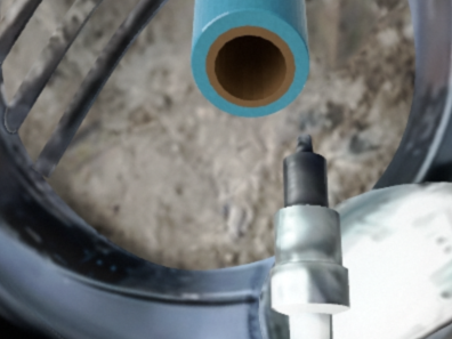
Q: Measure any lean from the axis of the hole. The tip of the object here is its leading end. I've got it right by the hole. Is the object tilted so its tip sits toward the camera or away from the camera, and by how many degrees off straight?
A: Tip toward the camera, 17°
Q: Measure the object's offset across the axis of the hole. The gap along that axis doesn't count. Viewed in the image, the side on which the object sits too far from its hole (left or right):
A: Right
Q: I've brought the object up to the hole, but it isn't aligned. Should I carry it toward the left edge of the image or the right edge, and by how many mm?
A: The left edge, 15.3 mm
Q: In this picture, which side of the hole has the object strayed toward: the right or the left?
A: It has strayed toward the right.
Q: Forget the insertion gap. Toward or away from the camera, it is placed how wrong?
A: Too much toward the camera
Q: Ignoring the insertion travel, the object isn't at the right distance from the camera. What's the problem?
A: It's too close to the camera.
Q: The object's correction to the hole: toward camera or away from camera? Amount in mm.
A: Away from camera, 0.9 mm.
